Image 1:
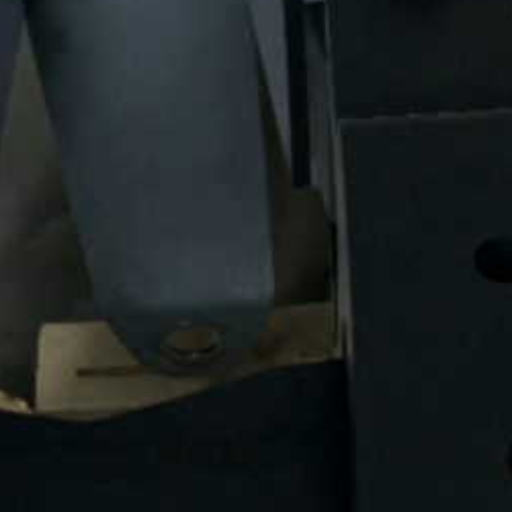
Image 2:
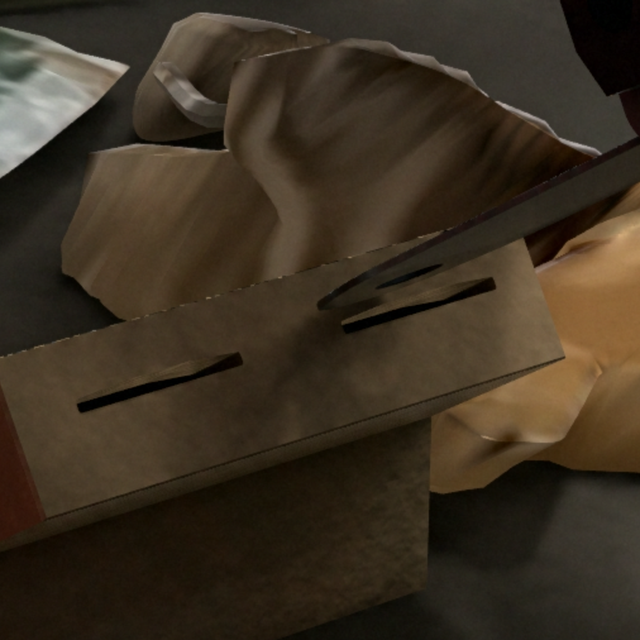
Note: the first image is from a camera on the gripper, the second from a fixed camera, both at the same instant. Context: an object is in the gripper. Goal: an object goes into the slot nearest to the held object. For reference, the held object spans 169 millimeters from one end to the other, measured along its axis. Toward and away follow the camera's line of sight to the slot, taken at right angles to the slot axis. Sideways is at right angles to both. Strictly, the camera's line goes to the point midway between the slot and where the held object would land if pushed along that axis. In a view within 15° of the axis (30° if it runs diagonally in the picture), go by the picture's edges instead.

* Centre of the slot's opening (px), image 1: [144, 370]
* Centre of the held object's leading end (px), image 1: [199, 375]
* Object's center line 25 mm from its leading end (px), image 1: [183, 283]
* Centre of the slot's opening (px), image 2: [419, 302]
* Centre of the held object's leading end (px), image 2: [353, 299]
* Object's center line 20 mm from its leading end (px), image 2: [453, 250]
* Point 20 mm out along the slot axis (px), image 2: [512, 258]
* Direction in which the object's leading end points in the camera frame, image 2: [-0.53, 0.26, 0.81]
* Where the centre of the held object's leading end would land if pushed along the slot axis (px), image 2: [350, 300]
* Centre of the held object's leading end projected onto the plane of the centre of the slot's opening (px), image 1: [199, 378]
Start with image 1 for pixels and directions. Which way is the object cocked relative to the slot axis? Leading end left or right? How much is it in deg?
3° right
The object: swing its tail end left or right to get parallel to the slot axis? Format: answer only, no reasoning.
Right
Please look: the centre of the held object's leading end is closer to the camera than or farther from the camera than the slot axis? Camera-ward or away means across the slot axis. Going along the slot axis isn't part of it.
Closer
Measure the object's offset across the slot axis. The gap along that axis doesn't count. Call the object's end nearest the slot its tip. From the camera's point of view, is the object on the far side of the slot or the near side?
The near side
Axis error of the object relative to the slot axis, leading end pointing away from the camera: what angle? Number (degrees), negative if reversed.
0
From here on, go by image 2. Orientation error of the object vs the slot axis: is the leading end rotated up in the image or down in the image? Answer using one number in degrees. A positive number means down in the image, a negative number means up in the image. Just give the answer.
0
